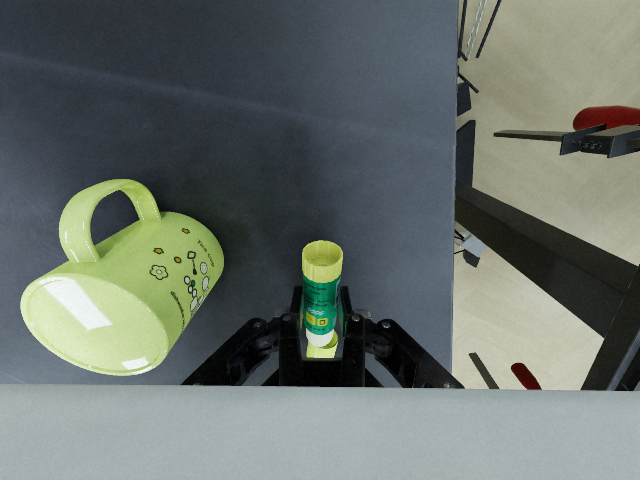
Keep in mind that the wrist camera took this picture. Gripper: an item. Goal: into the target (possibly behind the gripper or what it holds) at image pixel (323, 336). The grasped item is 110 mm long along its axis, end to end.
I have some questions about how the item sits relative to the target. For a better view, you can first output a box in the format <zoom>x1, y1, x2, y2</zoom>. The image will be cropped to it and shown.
<zoom>260, 230, 410, 380</zoom>
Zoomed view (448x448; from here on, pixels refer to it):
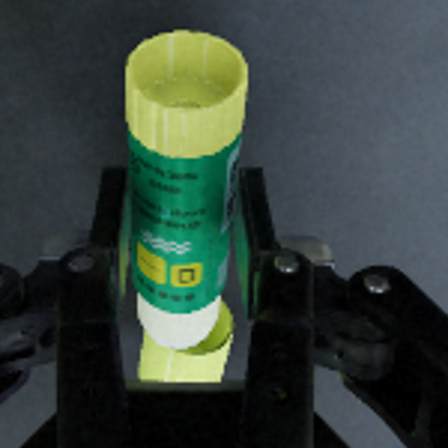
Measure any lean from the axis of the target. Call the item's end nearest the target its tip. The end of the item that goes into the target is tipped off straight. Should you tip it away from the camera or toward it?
toward
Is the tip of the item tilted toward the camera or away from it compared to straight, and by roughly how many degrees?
Away from the camera, 13°
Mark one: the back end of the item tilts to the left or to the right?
left
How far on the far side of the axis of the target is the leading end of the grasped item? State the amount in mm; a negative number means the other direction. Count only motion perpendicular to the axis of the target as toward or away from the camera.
-8.9
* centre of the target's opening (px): (190, 318)
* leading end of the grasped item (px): (177, 314)
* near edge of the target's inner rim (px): (184, 350)
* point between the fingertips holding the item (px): (182, 195)
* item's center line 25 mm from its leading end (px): (179, 270)
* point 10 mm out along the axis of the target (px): (195, 298)
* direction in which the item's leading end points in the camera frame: [-0.02, 0.79, 0.61]
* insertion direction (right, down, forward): [-0.14, 0.89, 0.44]
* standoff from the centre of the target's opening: 10.2 mm
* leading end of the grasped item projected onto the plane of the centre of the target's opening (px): (173, 335)
